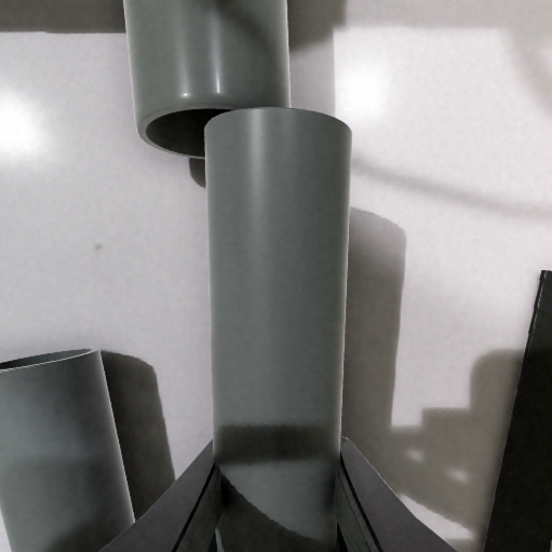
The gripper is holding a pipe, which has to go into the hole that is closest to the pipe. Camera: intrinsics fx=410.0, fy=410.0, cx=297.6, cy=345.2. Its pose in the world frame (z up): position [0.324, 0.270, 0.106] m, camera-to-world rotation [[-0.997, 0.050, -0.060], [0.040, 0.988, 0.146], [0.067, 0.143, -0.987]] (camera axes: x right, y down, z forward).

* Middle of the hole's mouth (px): (216, 135)
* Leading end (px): (279, 133)
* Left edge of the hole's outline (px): (148, 136)
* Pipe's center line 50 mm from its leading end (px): (277, 397)
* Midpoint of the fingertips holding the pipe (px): (277, 460)
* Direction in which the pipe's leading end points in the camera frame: [0.02, -0.98, -0.20]
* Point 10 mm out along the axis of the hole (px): (219, 185)
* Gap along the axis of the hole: 4.7 mm
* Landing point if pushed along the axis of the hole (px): (277, 105)
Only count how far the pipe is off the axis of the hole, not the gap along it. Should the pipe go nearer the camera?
No
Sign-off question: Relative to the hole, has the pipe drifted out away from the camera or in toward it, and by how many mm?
In toward the camera, 15.2 mm
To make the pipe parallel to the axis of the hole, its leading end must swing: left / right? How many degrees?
Left, 3°
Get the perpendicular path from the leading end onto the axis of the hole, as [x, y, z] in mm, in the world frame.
[12.8, 0.0, -14.7]
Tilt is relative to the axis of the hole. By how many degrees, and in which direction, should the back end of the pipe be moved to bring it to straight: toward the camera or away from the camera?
3°, toward the camera
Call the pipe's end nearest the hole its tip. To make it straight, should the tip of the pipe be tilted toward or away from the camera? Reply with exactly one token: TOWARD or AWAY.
AWAY
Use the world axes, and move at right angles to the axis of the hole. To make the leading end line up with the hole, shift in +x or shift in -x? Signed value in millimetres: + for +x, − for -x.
+12.8
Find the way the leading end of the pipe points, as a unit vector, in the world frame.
[-0.05, -1.00, 0.06]
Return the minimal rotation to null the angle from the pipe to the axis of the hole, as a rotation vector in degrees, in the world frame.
[3, 0, 3]
